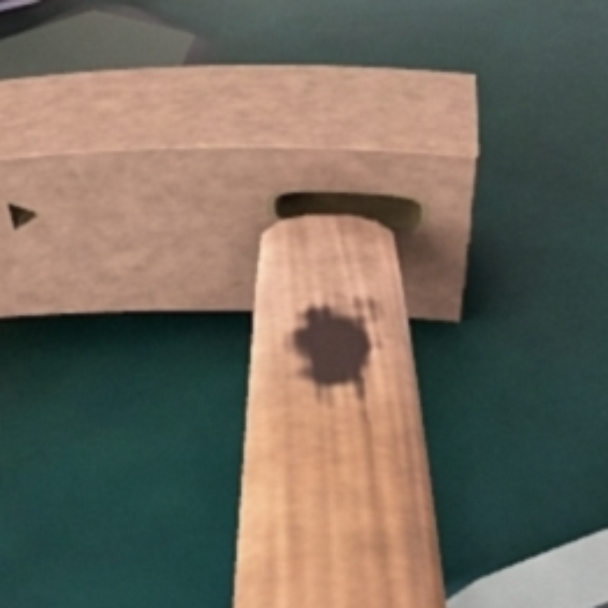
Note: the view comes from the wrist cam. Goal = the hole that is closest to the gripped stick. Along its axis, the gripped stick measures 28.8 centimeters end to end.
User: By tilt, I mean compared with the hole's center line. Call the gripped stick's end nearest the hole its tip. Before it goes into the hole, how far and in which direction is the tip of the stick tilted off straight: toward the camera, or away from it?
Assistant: 2° away from the camera
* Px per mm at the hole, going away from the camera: 4.5
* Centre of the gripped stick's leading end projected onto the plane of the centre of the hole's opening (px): (328, 208)
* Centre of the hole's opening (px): (348, 209)
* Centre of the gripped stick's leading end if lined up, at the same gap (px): (346, 219)
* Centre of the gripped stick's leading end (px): (326, 217)
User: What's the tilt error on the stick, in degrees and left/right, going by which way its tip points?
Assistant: 5° left
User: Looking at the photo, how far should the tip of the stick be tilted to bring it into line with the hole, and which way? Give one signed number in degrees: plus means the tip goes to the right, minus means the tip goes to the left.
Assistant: 5°
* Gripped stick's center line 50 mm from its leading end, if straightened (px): (300, 406)
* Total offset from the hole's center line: 3.4 mm
